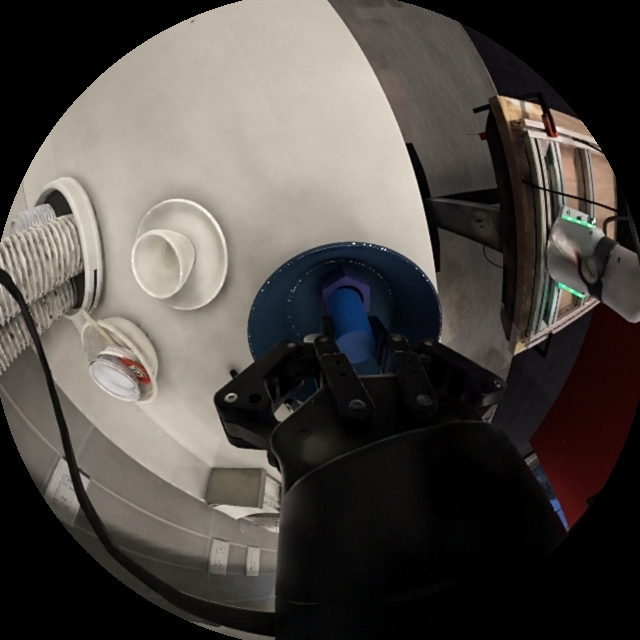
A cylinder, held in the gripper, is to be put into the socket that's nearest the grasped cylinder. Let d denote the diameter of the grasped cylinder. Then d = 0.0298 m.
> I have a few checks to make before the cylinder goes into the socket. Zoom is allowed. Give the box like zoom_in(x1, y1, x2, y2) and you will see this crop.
zoom_in(260, 270, 380, 390)
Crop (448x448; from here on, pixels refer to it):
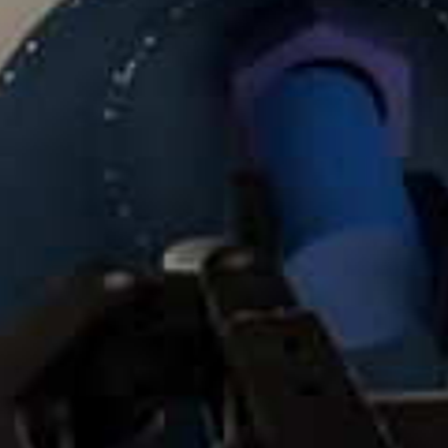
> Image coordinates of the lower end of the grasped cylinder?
(314, 123)
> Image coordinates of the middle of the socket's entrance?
(323, 117)
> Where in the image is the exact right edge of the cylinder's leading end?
(375, 107)
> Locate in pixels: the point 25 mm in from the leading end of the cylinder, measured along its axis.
(328, 183)
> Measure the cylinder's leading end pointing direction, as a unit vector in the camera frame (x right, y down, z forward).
[-0.03, -0.57, 0.82]
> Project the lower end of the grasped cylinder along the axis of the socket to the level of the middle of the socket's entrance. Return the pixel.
(313, 119)
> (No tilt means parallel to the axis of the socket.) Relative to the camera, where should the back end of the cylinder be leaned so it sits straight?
Toward the camera
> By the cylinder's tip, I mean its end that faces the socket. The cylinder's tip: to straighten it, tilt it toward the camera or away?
Away, by 4°.
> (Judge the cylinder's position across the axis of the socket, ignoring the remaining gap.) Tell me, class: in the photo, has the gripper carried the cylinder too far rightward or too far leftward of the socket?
It has carried it too far leftward.
